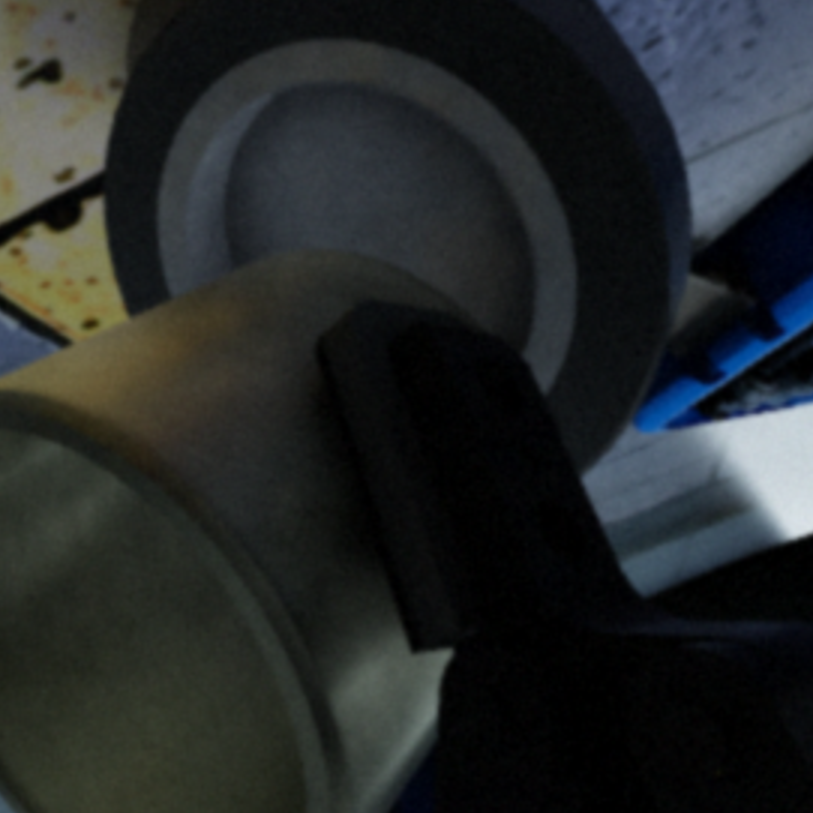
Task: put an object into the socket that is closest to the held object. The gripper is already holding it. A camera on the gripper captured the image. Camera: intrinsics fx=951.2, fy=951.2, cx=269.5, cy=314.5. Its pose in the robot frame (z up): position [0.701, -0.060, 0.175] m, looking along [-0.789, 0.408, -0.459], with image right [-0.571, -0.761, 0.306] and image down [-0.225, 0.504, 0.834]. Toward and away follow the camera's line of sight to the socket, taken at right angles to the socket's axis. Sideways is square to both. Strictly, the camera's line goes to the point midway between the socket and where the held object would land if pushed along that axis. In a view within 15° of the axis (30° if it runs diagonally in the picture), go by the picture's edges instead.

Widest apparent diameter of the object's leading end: 439 px
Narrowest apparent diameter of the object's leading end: 330 px

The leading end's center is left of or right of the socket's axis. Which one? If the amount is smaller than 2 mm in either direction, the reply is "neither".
Right

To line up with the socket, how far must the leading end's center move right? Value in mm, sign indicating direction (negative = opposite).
-22.4
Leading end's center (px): [349, 454]

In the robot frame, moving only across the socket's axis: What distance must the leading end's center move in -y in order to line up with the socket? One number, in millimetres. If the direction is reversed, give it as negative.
0.3

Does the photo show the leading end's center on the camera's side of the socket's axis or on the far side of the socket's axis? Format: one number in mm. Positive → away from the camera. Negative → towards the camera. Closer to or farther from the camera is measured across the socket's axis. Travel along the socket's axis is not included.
5.7

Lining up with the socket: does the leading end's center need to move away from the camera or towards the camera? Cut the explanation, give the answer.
Towards

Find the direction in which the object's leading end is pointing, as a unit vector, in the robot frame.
[-0.86, -0.27, -0.43]

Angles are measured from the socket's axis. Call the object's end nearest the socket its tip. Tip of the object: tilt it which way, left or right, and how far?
7° to the left
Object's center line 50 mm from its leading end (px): [141, 627]
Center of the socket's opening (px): [344, 272]
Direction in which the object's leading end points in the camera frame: [0.57, -0.31, 0.76]
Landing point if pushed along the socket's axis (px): [414, 375]
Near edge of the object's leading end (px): [489, 327]
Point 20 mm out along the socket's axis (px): [293, 314]
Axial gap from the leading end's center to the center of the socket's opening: 28.7 mm
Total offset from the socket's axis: 23.1 mm
